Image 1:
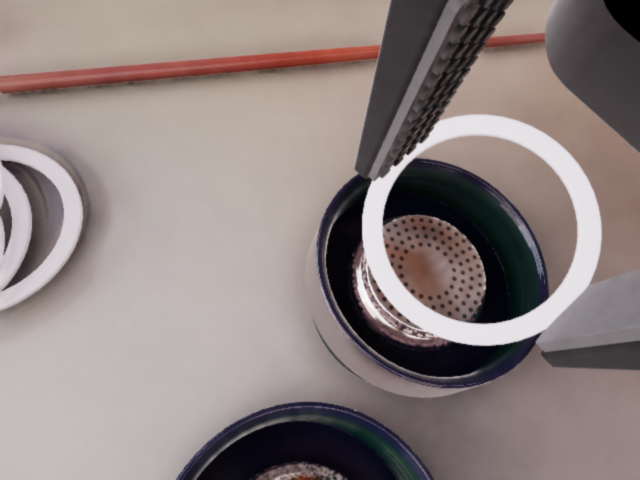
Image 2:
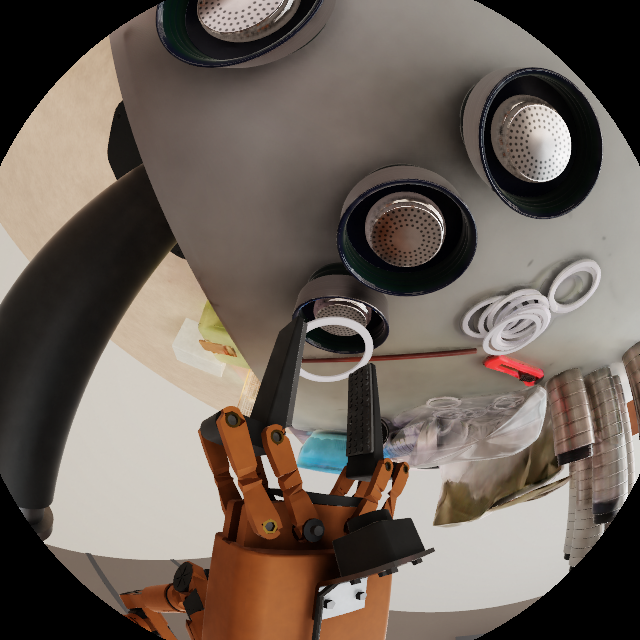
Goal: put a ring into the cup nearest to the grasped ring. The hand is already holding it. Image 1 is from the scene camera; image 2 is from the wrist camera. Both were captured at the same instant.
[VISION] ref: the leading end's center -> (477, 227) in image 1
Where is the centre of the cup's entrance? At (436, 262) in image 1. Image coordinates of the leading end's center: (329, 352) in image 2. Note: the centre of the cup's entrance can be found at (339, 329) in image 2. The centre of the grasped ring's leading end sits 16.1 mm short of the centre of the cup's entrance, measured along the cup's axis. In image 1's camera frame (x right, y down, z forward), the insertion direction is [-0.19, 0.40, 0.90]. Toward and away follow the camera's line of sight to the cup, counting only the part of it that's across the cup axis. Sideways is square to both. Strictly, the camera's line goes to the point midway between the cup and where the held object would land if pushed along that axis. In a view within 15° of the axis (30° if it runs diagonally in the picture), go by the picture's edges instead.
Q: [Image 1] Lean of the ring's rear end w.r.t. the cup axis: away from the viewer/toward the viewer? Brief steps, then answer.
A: If it were straight, the ring would be seen about 37° from end-on
It's seen about 15° from end-on
Its rear end leans 37 - 15 = 22° toward the viewer, so its leading end points away from the viewer
Answer: Toward

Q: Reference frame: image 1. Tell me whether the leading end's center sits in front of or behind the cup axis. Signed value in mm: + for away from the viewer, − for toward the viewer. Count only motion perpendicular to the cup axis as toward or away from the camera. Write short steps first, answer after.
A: Image 1: leading end at (477, 227), cup at (436, 262)
Image 2: leading end at (329, 352), cup at (339, 329)
Let g be the gap along the axis, d the offset away from image 1's camera, and s the offset downward in image 1
s ≈ 0.5 mm
In image 1 it looks 13.5 mm out along the axis: 0.53 g + 0.85 d = 13.5
In image 2 it looks 15.6 mm out along the axis: 0.83 g + 0.42 d - 0.37 s = 15.6
Solving: g = 16.0 mm, d = 5.9 mm
Answer: 5.9
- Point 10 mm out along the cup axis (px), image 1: (452, 248)
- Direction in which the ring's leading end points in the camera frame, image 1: [0.09, 0.13, 0.99]
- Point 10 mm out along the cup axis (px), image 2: (337, 342)
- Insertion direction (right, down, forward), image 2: [0.17, -0.79, 0.58]
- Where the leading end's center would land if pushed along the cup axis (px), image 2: (333, 332)
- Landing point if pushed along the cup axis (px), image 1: (451, 251)

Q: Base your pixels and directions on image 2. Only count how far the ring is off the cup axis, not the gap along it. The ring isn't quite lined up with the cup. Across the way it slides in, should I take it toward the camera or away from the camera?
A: toward

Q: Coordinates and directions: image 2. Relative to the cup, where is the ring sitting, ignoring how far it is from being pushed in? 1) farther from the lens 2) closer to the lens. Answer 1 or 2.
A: 1

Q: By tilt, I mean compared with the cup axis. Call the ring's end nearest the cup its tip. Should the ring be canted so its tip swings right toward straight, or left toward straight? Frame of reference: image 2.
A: Right
